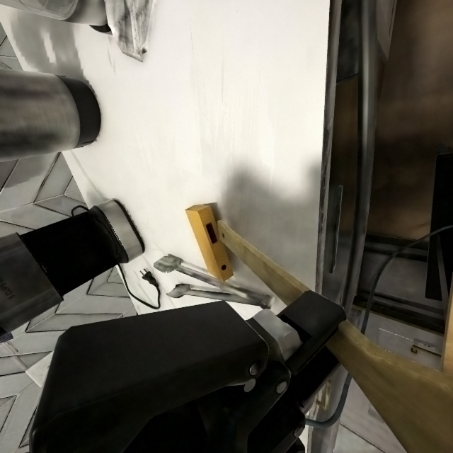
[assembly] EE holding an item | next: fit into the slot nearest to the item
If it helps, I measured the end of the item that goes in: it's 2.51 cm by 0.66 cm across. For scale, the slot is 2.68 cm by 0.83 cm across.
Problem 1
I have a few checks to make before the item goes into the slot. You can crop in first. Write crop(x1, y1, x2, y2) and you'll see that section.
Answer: crop(200, 160, 310, 270)
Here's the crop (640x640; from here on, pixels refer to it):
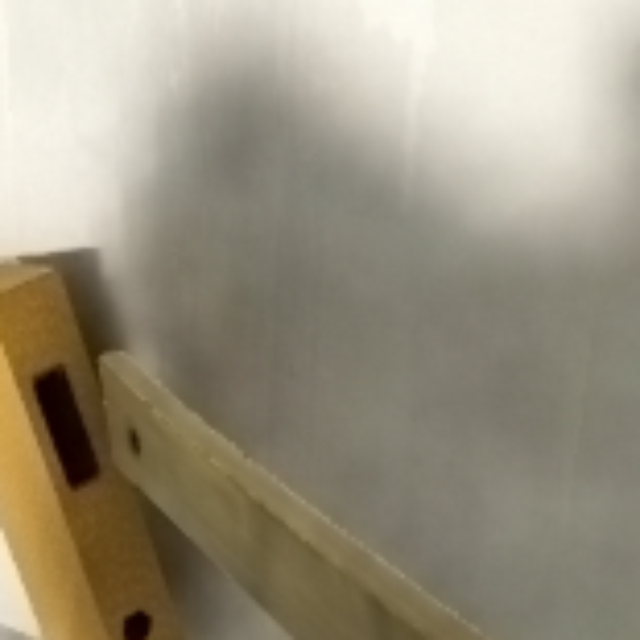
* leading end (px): [117, 406]
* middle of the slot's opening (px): [66, 428]
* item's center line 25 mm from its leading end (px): [156, 440]
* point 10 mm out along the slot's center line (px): [88, 434]
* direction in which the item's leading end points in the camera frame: [-0.33, -0.25, 0.91]
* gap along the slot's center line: 12 mm
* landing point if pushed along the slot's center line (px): [89, 399]
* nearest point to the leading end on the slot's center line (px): [93, 436]

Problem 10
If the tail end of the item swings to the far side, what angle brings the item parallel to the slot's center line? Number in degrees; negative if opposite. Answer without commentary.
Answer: 10

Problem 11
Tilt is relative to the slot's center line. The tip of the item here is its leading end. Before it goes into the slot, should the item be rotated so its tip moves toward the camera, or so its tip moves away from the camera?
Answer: It should be rotated so its tip moves toward the camera.

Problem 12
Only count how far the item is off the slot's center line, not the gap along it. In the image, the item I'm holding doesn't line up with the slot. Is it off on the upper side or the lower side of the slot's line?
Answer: upper

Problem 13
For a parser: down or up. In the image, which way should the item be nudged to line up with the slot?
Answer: down

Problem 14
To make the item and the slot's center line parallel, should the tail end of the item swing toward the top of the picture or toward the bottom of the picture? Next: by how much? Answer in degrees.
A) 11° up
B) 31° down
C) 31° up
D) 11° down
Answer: A

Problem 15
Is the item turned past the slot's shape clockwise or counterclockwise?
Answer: clockwise

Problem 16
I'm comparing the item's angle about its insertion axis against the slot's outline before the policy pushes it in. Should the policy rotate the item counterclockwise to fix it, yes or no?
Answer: Yes.

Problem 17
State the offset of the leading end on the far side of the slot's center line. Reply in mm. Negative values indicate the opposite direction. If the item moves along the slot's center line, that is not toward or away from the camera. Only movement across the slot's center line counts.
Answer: 4

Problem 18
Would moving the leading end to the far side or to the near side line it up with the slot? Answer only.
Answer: near side
